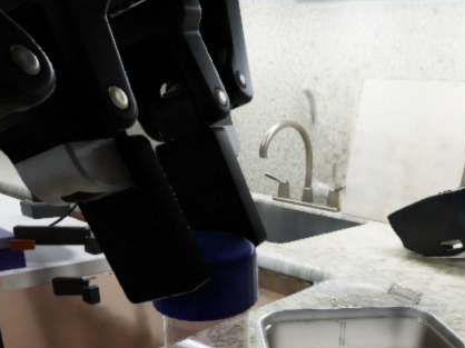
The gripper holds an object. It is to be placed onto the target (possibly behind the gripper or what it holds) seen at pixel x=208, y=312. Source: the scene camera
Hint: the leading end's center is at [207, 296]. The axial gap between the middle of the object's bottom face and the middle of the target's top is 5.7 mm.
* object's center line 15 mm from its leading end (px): [204, 251]
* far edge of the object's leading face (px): [206, 275]
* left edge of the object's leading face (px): [152, 299]
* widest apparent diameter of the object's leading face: 107 px
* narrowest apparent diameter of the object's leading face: 45 px
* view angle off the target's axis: 67°
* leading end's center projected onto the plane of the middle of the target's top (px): [207, 313]

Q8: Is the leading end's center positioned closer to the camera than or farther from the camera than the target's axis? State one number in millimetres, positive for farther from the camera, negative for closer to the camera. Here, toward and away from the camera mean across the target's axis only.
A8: -0.3

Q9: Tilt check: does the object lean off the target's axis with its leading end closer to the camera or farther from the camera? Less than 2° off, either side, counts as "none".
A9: farther

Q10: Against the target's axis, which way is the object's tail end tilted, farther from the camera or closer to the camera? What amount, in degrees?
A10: closer, 6°

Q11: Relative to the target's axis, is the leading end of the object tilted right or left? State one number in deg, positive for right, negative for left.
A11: 2

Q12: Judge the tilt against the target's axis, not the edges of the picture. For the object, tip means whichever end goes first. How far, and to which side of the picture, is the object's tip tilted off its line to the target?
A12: 2° to the right
